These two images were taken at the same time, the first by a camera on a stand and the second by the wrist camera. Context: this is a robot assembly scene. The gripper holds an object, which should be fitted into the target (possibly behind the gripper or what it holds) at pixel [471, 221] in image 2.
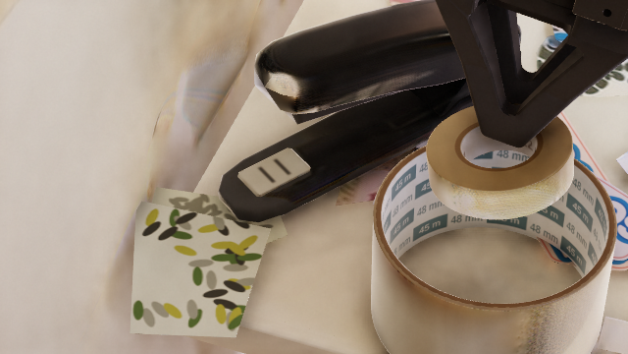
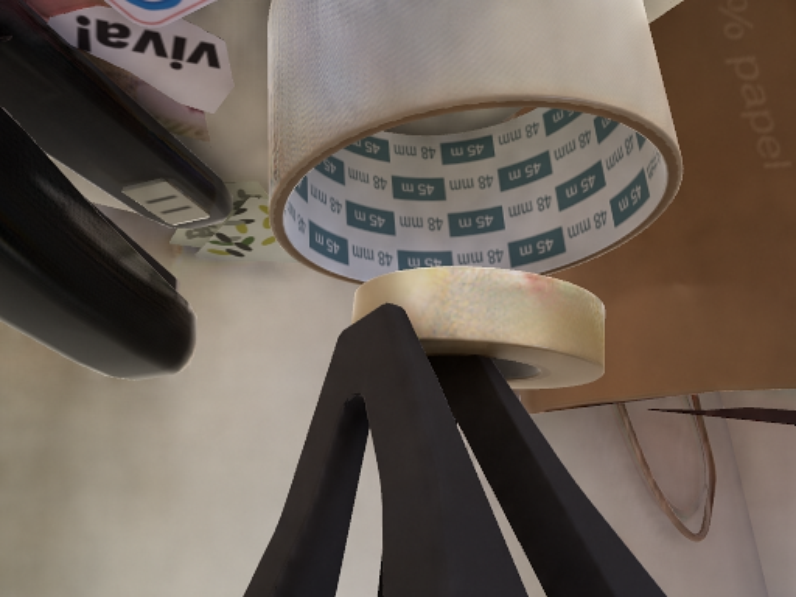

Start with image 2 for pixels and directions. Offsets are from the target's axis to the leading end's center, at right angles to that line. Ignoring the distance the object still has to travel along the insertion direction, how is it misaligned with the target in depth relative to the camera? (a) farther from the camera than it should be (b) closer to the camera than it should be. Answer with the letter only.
b

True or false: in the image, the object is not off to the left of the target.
False

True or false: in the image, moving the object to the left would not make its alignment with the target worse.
False

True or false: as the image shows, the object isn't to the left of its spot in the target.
False

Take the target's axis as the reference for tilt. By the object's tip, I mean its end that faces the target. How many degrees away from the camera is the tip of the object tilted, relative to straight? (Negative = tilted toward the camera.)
-3°

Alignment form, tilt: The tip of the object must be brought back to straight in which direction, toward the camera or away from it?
The tip must be brought back 3° away from the camera.

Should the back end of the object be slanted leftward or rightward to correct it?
It should be slanted rightward.

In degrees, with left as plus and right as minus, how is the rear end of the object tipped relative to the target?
+10°

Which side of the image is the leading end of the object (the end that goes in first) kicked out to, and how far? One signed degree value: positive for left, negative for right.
-10°
